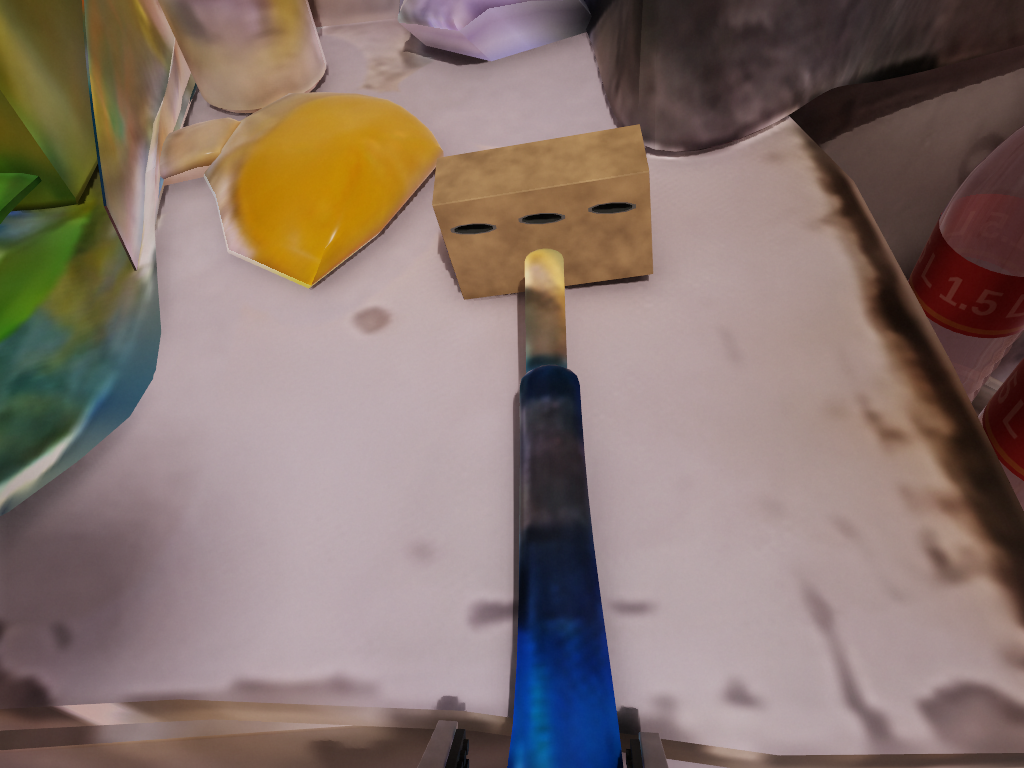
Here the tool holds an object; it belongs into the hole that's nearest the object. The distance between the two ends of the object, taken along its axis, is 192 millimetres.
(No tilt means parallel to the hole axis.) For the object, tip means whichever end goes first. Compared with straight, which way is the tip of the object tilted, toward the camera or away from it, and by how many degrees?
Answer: Toward the camera, 9°
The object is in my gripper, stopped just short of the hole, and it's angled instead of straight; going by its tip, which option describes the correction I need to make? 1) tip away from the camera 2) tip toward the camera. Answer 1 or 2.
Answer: 1
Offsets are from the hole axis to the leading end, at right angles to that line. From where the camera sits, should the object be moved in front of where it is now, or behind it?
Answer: in front
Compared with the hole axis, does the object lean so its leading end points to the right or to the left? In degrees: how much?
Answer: Right, 1 deg
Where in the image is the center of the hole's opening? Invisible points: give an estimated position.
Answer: (541, 218)
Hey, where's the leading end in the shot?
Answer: (543, 248)
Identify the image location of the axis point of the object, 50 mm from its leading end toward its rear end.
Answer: (547, 377)
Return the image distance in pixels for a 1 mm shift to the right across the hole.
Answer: 2.9
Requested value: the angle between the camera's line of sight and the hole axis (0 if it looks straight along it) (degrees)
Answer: 39 deg
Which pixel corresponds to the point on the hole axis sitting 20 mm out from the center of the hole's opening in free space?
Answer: (543, 257)
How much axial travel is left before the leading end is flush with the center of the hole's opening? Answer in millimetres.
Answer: 15 mm
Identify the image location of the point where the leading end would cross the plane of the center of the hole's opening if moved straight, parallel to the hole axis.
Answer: (542, 220)
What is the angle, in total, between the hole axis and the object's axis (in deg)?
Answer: 9 deg
